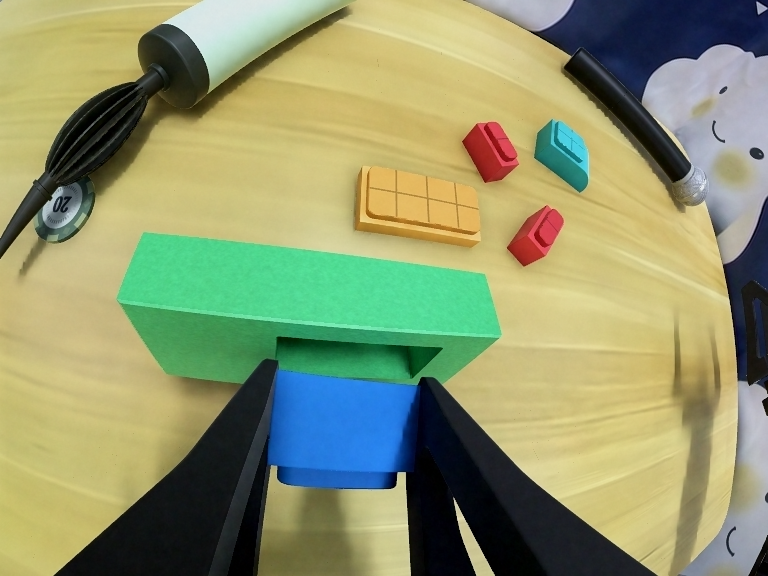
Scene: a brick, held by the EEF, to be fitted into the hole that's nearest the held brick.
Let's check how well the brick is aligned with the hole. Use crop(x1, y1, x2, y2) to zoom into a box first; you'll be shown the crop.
crop(180, 260, 480, 560)
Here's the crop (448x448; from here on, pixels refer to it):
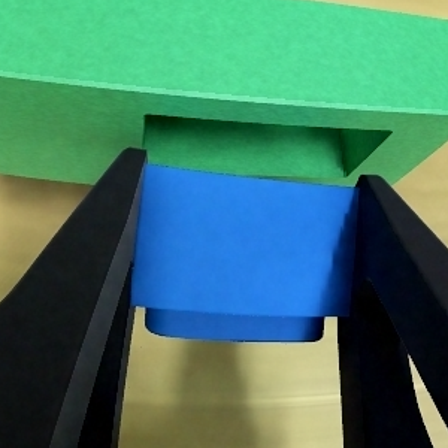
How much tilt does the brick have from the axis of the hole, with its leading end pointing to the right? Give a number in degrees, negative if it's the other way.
+7
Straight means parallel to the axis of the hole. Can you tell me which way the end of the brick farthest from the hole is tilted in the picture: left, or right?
Left
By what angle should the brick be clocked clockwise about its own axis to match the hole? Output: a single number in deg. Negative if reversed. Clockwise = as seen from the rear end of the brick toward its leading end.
-2
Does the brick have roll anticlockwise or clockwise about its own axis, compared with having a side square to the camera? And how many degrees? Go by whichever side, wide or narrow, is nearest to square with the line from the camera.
12 deg clockwise
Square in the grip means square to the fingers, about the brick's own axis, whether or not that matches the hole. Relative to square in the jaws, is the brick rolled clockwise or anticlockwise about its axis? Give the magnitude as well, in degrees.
6 deg clockwise
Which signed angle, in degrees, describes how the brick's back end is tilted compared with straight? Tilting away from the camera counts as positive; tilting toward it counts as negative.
+17°
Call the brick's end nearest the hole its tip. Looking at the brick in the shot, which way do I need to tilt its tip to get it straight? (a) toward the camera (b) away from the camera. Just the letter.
b
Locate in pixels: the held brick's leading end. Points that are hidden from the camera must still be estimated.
(247, 179)
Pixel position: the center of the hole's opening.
(260, 152)
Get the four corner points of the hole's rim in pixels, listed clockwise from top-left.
(142, 113), (394, 130), (346, 177), (140, 167)
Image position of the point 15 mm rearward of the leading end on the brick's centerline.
(238, 277)
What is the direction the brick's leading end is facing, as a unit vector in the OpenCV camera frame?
[0.08, -0.94, 0.32]
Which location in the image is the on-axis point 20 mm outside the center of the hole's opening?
(266, 280)
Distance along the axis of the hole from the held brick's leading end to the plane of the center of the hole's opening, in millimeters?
4.5 mm
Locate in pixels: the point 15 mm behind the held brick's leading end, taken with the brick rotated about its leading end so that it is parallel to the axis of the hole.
(251, 277)
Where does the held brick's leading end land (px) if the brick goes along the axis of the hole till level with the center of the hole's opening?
(246, 152)
